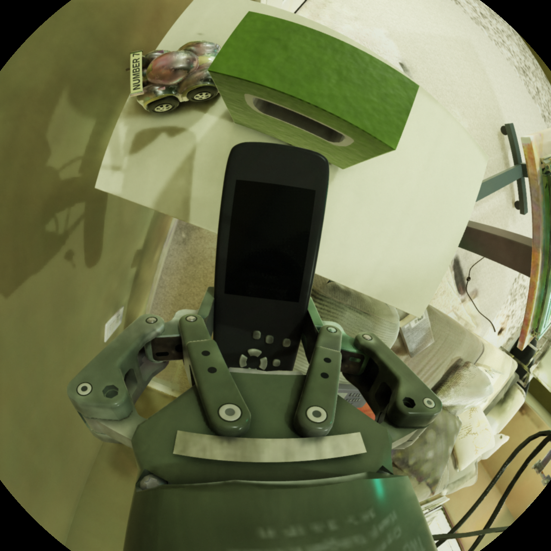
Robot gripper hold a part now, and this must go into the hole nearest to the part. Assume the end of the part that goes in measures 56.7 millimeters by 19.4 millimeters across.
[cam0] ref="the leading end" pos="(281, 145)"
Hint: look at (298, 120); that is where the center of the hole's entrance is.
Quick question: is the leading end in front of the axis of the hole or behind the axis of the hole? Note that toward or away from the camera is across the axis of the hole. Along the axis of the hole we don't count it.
in front
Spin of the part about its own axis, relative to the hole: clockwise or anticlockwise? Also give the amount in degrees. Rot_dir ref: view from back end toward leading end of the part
clockwise, 0.5°
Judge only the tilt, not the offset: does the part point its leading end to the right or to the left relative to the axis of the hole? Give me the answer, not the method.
left
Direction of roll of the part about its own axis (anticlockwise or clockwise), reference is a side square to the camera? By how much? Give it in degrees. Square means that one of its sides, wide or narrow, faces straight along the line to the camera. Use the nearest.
clockwise, 0.9°
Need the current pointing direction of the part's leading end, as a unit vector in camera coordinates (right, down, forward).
[0.13, -0.94, -0.31]
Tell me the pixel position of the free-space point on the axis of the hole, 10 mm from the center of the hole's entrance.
(291, 133)
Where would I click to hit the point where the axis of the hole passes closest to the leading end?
(283, 151)
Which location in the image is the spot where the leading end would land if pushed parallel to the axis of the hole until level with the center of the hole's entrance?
(298, 111)
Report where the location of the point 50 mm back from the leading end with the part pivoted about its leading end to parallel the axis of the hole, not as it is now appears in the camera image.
(246, 224)
